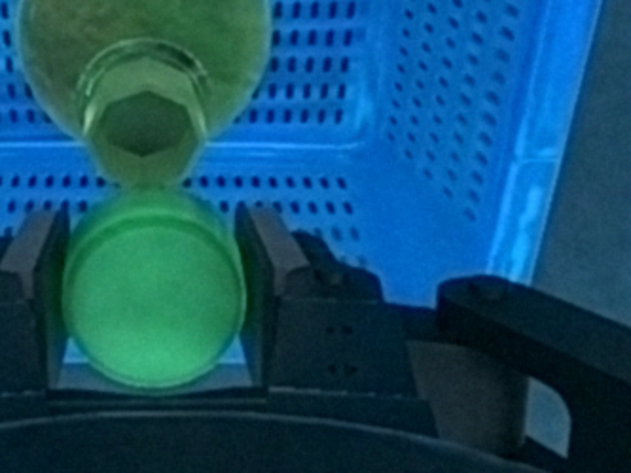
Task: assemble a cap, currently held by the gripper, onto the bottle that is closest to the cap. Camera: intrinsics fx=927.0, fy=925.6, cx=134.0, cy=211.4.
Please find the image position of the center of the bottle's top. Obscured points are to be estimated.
(145, 140)
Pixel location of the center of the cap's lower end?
(152, 267)
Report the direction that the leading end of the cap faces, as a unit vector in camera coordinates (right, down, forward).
[0.00, -0.27, 0.96]
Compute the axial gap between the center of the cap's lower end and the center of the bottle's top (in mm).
35.7 mm
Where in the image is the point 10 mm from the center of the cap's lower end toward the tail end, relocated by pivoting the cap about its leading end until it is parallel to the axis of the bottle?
(152, 300)
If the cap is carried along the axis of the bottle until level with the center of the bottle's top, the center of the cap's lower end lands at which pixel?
(149, 171)
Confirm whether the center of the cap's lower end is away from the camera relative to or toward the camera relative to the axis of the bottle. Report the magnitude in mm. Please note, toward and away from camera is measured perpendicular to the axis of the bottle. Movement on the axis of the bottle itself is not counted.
Away, 7.3 mm
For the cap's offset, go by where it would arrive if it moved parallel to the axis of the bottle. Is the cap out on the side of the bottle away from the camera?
Yes
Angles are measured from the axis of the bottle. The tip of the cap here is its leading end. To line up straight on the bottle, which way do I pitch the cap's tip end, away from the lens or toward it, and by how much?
Toward the lens, 15°
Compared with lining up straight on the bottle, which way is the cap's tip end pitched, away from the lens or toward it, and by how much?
Away from the lens, 15°
